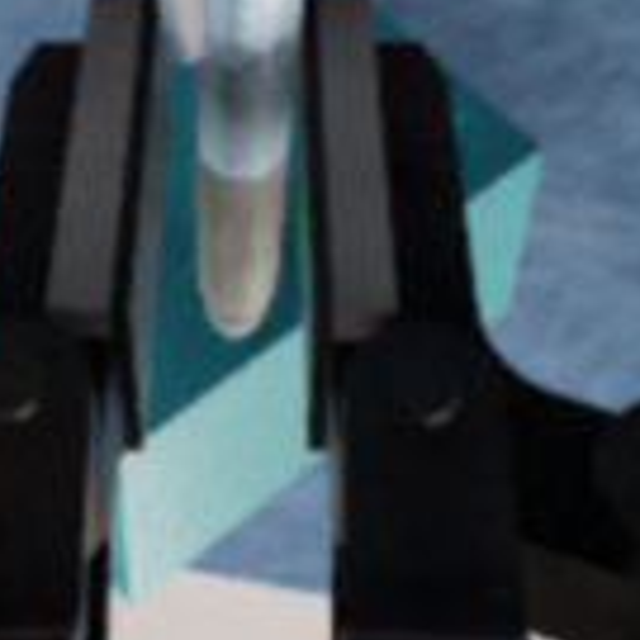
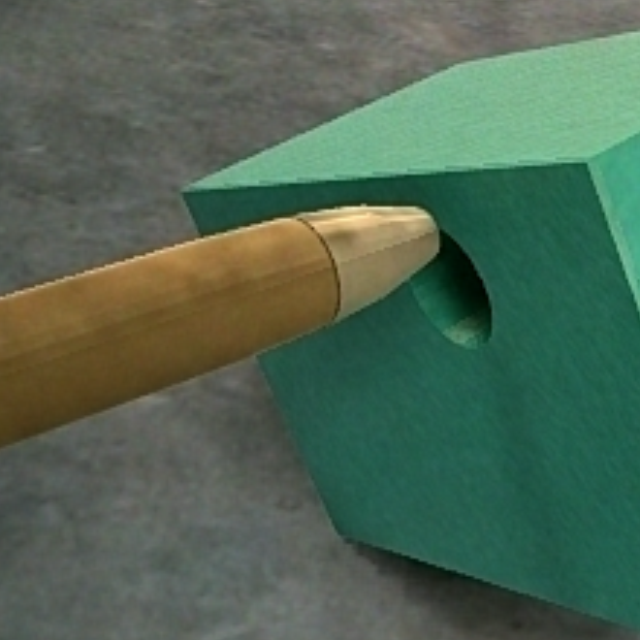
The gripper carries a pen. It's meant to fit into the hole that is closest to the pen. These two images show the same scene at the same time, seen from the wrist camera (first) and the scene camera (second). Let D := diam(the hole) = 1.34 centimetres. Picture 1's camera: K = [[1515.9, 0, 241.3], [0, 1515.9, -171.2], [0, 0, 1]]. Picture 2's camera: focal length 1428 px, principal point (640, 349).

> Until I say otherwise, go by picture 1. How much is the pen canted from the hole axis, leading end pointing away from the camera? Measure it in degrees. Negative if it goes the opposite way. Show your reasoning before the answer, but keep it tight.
Leading end at (234, 322)
50 mm back along its center line: (242, 160)
If it were straight, that would be at (240, 83)
The difference has a component of 71.5 px closer to the camera
At about 6.93 px/mm, that's 71.5 / 6.93 = 10.3 mm
Its back end leans asin(10.3 / 50) = 12° that way, so its leading end points farther from the camera
Answer: 12

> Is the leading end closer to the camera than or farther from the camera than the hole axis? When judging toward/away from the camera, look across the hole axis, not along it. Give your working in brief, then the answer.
Picture 1: leading end at (234, 322), hole at (235, 278)
Picture 2: leading end at (425, 232), hole at (445, 286)
Let g be the gap along the axis, d the offset away from picture 1's camera, and s the offset to the right in picture 1
s ≈ 0.0 mm
In picture 1 it looks -5.8 mm out along the axis: 0.55 g + 0.83 d = -5.8
In picture 2 it looks -0.8 mm out along the axis: 0.88 g + 0.39 d + 0.26 s = -0.8
Solving: g = 3.1 mm, d = -9.0 mm
Answer: Closer

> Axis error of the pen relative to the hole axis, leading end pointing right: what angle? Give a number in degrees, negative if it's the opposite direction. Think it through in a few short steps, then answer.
Leading end at (234, 322)
50 mm back along its center line: (242, 160)
If it were straight, that would be at (240, 83)
The difference has a component of 3.9 px right
At about 8.77 px/mm, that's 3.9 / 8.77 = 0.4 mm
Its back end leans asin(0.4 / 50) = 0° that way
Answer: 0

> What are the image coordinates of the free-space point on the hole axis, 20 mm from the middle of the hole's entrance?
(237, 193)

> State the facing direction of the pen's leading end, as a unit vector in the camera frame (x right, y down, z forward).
[-0.02, 0.62, 0.79]

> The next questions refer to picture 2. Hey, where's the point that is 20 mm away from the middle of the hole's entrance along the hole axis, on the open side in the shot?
(270, 383)

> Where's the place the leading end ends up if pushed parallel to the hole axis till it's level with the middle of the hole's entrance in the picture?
(452, 218)

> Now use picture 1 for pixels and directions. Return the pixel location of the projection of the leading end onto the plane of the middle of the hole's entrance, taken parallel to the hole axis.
(234, 334)
